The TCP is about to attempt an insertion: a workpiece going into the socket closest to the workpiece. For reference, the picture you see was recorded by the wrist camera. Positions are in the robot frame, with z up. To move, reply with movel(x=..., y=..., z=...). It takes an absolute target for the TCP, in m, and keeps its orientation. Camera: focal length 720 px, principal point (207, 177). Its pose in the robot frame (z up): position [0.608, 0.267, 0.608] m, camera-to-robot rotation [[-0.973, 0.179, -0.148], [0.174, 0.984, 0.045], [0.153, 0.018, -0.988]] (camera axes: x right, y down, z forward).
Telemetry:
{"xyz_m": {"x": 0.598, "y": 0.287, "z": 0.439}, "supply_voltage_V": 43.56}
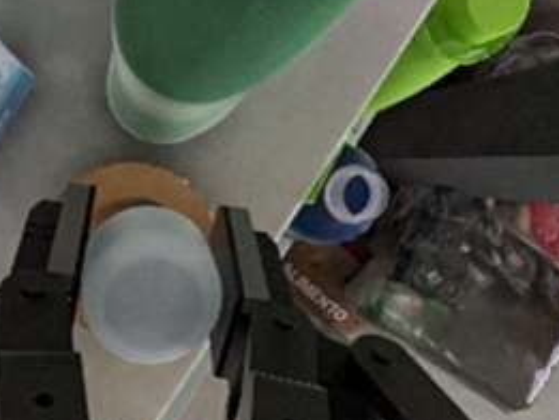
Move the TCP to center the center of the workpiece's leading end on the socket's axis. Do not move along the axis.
movel(x=0.600, y=0.287, z=0.439)
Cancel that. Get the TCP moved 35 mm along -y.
movel(x=0.598, y=0.252, z=0.439)
